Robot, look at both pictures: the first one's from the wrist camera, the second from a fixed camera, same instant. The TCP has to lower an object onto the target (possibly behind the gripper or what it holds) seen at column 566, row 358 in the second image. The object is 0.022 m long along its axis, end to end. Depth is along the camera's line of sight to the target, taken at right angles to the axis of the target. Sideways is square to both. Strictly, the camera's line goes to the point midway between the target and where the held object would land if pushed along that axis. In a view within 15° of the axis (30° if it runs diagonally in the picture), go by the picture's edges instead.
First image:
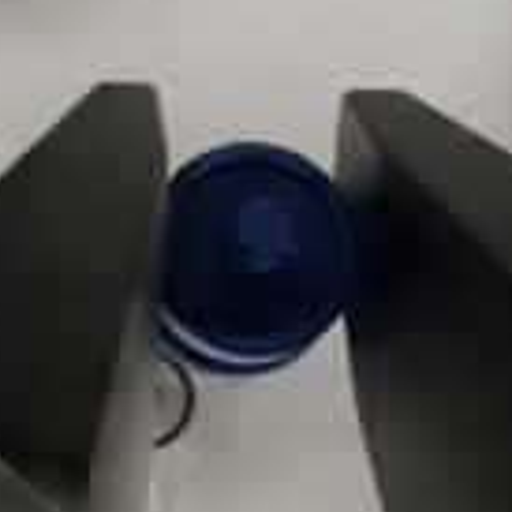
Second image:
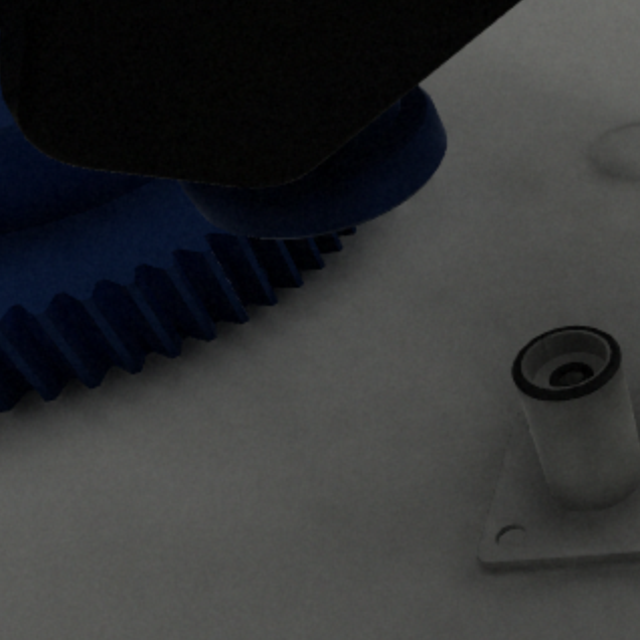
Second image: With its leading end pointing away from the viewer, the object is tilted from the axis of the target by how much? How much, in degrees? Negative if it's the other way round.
2
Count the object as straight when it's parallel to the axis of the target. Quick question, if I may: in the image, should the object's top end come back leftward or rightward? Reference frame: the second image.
It should come back 5° rightward.
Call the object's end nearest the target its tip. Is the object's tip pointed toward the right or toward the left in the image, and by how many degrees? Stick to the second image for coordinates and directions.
Toward the right, 5°
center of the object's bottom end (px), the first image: (231, 275)
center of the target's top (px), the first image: (142, 397)
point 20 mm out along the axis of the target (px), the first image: (160, 414)
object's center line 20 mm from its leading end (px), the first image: (264, 235)
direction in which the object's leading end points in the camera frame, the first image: [-0.02, 0.34, 0.94]
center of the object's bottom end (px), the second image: (330, 169)
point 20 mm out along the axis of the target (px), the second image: (512, 155)
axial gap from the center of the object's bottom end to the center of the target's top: 20 mm
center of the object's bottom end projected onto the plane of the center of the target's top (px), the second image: (420, 382)
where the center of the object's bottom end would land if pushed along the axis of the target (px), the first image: (203, 278)
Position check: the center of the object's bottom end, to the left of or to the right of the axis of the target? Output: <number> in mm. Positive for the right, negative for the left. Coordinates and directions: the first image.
5
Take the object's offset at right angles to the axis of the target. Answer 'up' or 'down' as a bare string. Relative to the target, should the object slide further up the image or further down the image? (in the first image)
down
